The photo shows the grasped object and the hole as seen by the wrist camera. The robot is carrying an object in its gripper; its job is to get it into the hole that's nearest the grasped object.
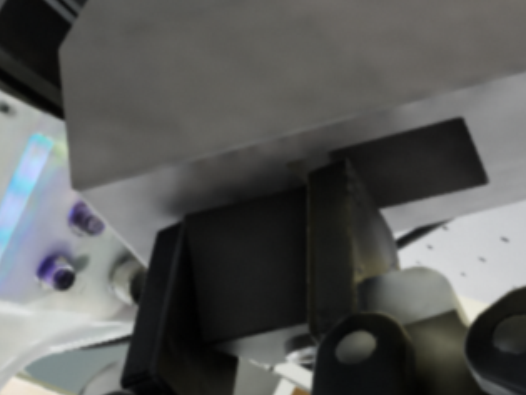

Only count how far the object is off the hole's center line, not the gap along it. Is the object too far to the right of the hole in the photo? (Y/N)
N

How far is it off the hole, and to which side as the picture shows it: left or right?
23.0 mm to the left

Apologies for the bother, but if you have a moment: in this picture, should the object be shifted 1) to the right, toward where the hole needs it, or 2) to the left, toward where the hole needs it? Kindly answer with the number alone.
1
